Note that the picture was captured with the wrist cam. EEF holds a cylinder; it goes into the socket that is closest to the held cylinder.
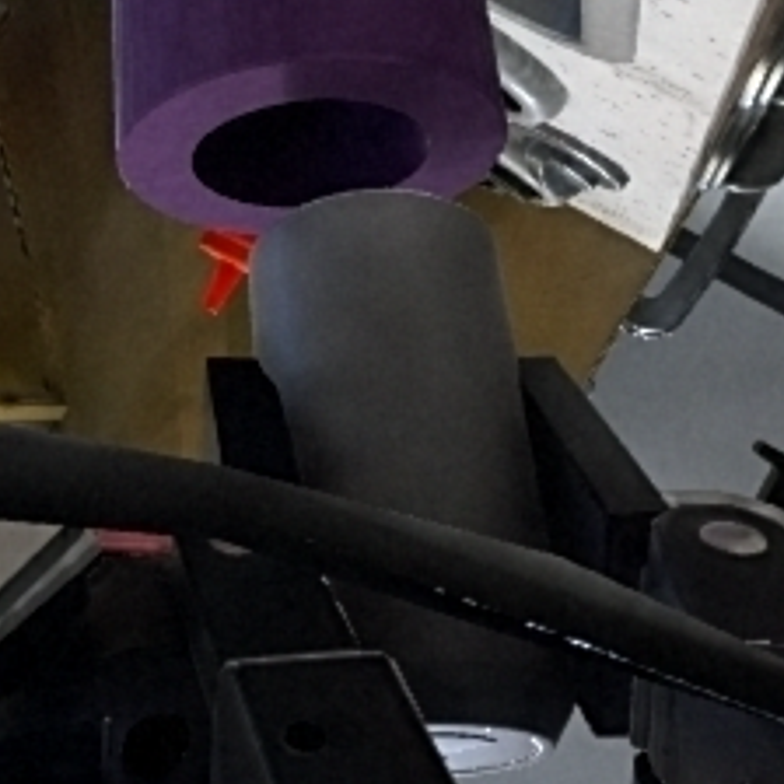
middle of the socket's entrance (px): (309, 157)
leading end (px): (368, 243)
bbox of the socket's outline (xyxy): [191, 99, 429, 207]
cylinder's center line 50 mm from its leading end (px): (425, 703)
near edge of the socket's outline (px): (301, 100)
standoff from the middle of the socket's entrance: 13 mm
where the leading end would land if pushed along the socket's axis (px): (356, 139)

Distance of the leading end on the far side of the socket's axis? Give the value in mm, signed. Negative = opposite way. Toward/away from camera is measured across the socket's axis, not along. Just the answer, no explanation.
-3

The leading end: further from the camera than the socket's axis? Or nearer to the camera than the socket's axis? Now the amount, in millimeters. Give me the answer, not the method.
nearer, 3 mm

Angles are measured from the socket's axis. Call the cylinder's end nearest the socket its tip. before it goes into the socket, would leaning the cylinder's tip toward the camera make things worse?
no

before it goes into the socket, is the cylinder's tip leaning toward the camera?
no

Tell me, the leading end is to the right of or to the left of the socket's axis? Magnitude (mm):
right, 6 mm

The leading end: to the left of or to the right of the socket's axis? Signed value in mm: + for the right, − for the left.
6
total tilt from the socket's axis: 6 degrees
